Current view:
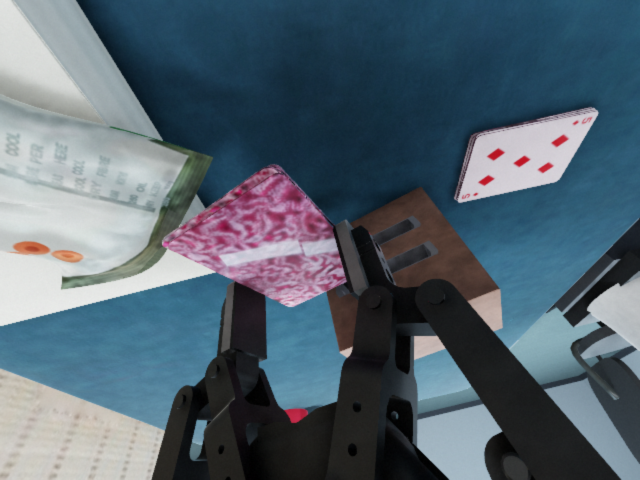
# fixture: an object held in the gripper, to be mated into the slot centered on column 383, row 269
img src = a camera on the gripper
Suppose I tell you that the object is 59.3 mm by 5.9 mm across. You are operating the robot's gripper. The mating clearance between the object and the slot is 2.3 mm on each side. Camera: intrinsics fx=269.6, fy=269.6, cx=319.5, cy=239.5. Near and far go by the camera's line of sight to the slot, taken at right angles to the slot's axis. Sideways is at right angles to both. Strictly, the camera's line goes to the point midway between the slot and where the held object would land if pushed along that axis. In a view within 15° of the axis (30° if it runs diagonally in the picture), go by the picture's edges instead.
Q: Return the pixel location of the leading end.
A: (328, 285)
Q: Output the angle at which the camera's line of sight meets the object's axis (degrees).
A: 36
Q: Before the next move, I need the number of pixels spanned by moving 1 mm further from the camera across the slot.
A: 1.3
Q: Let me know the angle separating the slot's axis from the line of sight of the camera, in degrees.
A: 35
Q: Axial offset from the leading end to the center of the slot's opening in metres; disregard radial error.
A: 0.0251 m
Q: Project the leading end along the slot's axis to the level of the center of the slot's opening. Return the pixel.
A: (345, 302)
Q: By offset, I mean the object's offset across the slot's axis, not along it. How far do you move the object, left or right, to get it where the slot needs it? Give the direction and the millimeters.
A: 33.3 mm right
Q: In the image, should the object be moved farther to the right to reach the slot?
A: Yes
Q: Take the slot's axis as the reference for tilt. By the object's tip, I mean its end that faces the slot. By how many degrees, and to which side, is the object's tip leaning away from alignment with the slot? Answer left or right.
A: 5 degrees, right
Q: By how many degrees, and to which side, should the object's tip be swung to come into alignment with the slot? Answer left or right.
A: 5 degrees, left
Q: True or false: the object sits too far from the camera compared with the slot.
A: False
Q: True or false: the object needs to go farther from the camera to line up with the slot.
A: True
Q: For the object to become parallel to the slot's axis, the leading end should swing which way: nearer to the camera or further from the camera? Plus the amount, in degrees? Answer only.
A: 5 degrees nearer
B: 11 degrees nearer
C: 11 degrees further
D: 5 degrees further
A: A
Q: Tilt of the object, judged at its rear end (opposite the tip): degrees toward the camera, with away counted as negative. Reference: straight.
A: 5°
